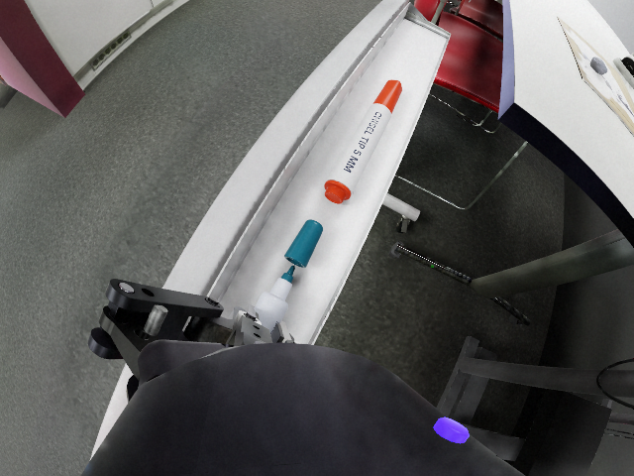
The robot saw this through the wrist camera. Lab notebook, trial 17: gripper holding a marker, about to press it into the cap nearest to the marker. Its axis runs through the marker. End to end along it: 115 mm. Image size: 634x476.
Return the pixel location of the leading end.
(294, 264)
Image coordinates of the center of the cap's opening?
(294, 262)
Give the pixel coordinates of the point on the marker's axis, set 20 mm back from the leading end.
(279, 292)
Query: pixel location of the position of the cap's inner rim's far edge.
(293, 263)
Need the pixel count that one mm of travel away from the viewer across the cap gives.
0.3
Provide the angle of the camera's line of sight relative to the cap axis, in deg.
80
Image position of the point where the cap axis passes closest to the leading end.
(293, 264)
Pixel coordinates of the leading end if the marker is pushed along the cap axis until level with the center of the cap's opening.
(295, 262)
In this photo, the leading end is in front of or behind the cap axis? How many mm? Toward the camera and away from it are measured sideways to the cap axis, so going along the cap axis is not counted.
Hard to tell from this view: somewhere between 6.0 mm in front and 10.0 mm behind. I'd look again from closer, or from another side.
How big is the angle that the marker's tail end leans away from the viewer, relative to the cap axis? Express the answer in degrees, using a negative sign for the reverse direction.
-2
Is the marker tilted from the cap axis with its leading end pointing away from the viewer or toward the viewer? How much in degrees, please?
2 degrees away
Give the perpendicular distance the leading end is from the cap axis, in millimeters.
0.7
